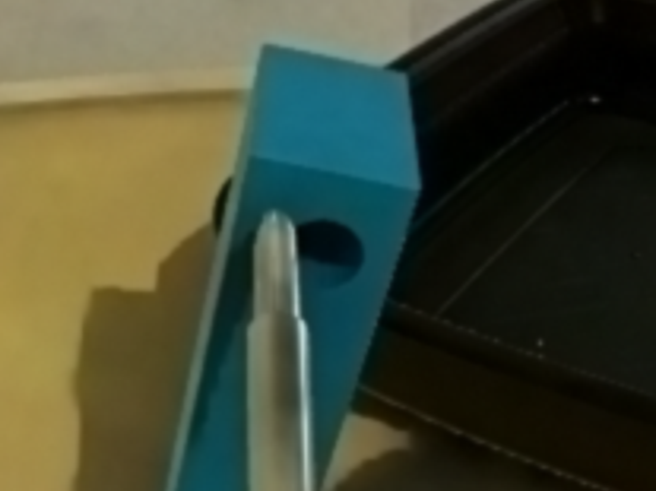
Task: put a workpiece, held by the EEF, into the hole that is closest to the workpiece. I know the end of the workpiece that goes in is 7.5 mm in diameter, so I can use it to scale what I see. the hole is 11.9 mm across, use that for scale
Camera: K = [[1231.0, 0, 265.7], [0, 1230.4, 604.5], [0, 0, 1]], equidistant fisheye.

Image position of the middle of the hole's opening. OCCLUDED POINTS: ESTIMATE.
(322, 255)

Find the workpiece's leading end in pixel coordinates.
(273, 211)

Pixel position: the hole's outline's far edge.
(320, 289)

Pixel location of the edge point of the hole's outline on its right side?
(364, 257)

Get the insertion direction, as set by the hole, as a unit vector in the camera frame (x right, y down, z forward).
[0.04, -0.75, 0.66]

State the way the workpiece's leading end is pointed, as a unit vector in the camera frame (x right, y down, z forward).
[-0.02, -0.87, 0.49]

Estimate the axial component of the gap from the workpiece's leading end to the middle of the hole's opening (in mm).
4 mm

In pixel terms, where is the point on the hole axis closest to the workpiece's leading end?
(322, 269)

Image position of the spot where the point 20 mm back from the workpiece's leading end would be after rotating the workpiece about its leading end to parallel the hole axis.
(267, 292)

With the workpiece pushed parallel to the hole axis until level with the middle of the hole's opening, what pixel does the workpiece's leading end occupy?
(274, 197)

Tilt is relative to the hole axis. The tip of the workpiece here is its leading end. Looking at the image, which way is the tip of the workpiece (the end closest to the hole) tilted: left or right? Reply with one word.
left

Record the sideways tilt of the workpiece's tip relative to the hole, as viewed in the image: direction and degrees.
Left, 4°

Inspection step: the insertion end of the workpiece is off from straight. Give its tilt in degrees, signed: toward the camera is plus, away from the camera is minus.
12°

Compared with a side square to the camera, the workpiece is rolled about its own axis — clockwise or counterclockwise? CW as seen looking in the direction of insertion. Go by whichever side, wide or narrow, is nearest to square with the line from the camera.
clockwise

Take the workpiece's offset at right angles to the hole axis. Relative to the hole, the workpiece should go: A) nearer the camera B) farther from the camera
B
